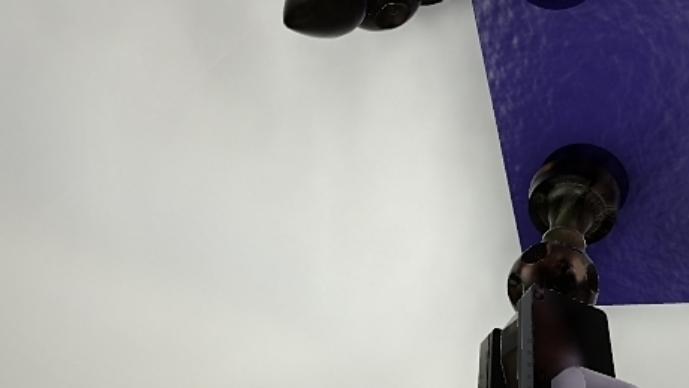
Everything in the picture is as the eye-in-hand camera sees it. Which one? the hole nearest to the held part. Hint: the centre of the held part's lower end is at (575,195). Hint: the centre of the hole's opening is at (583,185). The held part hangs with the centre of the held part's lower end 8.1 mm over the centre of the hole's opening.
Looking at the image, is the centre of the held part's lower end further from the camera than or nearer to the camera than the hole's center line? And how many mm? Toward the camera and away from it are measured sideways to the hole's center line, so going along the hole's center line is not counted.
0.1 mm nearer
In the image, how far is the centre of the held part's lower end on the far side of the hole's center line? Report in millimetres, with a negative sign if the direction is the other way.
-0.1
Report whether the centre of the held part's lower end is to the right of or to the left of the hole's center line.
Left
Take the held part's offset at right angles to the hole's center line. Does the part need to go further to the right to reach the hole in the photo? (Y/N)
Y
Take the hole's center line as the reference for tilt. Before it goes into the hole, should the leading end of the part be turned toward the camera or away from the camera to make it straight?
away
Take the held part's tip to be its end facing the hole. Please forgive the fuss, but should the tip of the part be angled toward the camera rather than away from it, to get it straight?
No
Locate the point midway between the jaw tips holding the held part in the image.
(544,328)
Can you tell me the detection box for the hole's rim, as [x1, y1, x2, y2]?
[538, 143, 629, 224]
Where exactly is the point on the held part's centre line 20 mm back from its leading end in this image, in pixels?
(567,232)
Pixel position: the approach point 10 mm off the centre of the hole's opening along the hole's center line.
(580,199)
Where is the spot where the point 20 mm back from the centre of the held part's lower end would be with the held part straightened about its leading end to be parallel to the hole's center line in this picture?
(568,226)
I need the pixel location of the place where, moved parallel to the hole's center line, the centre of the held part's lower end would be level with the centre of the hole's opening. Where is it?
(577,183)
